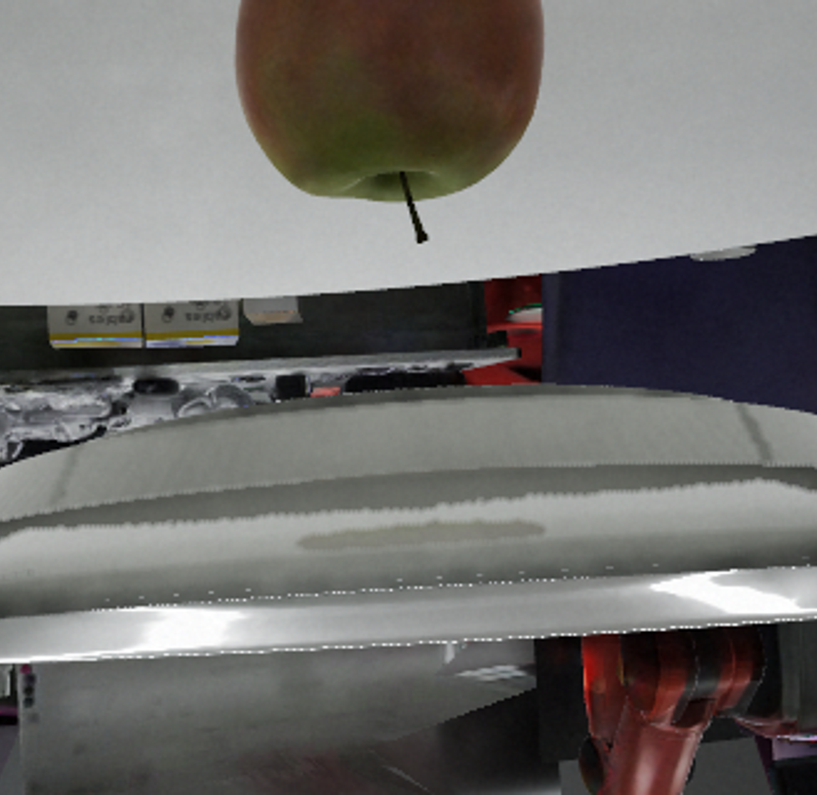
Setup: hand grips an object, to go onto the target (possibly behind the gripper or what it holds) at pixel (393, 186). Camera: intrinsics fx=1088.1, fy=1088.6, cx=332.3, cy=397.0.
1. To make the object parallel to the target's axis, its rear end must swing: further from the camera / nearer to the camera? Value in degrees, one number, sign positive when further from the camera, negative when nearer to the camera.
12
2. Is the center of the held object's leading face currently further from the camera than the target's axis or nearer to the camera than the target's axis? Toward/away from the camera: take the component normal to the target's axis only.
Nearer
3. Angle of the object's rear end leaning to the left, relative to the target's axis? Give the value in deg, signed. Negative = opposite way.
0
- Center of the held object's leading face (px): [401, 474]
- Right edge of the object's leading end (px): [765, 449]
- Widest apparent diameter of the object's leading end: 751 px
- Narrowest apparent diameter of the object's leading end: 131 px
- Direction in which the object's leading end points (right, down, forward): [-0.05, -0.97, 0.24]
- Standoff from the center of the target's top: 62 mm
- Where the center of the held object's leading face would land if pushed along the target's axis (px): [378, 162]
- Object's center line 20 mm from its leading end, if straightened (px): [408, 575]
